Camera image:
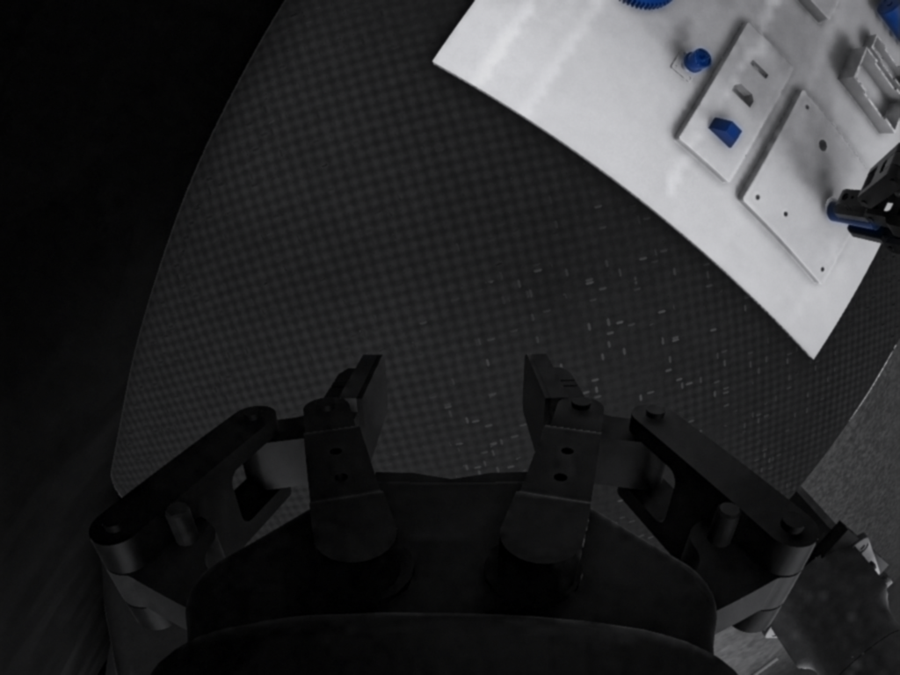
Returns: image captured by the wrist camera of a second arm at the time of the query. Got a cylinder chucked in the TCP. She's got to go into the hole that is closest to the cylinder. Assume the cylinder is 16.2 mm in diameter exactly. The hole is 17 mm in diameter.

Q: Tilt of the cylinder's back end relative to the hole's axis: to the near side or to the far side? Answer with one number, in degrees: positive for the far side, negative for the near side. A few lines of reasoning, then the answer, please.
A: If it were straight, the cylinder would be seen about 45° from end-on
It's seen about 45° from end-on
Its back end leans 45 - 45 = 0°
Answer: 0
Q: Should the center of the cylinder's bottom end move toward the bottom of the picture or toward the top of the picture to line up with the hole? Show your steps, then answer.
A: Leading end at [833, 211], hole at [832, 207]
Gap along the axis ≈ 4.0 mm
Pushed straight in, it lands at [830, 210]
Its miss has a component of 3.4 px toward the bottom of the picture
Scale that way ≈ 1.25 px/mm
Offset = 3.4 / 1.25 = 2.7 mm
Answer: Up
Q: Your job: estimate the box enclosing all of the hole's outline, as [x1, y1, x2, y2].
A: [825, 196, 839, 218]
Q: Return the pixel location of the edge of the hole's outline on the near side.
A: [825, 206]
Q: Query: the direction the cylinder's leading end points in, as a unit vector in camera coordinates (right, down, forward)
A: [0.03, -0.32, 0.95]
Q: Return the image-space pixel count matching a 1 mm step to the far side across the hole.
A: 0.8
